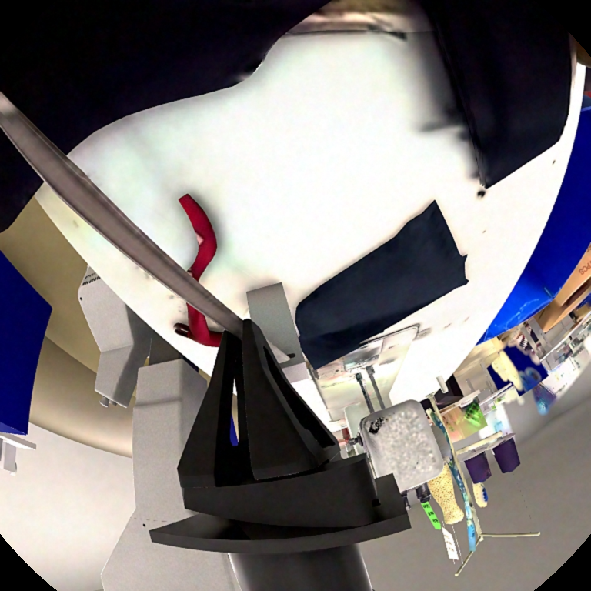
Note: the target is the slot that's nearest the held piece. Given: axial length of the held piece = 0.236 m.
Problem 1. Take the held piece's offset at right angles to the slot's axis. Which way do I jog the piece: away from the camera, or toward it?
away
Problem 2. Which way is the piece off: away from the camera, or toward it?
toward
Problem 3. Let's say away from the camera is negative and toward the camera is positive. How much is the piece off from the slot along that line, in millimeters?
+8.4 mm
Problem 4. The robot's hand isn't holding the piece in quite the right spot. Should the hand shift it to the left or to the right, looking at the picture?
It should shift it to the right.
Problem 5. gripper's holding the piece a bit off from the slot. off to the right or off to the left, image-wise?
to the left
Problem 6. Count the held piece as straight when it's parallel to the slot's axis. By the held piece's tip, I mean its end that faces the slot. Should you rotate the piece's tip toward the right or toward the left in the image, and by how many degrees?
Toward the left, 12°
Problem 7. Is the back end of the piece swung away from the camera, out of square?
No
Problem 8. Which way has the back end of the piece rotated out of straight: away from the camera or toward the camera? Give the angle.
Toward the camera, 8°
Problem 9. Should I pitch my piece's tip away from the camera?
No.
